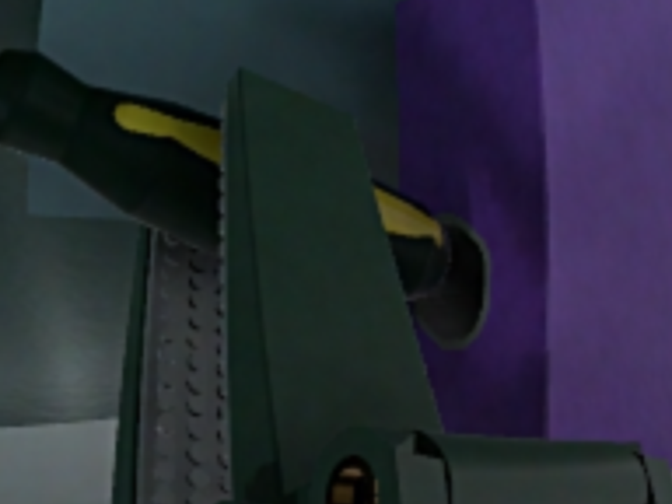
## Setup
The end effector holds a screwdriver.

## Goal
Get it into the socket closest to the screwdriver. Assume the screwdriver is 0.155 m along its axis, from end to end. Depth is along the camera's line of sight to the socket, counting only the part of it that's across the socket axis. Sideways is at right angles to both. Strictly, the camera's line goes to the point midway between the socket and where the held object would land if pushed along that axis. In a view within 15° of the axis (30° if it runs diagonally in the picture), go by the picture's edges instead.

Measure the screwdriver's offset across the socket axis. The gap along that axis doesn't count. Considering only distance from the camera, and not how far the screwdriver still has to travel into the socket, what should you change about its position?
Move it farther from the camera
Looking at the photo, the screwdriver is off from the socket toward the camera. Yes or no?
Yes
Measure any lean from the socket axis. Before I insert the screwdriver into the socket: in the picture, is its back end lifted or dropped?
Lifted
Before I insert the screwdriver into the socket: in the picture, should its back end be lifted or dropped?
Dropped
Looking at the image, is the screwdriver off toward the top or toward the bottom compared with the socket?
It's off toward the top of the image.
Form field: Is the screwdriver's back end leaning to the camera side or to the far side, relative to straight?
The back end leans 8.3° to the camera side.
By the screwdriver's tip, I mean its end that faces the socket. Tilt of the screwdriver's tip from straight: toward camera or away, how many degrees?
Away, 8.3°
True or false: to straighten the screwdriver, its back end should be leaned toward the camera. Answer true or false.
false
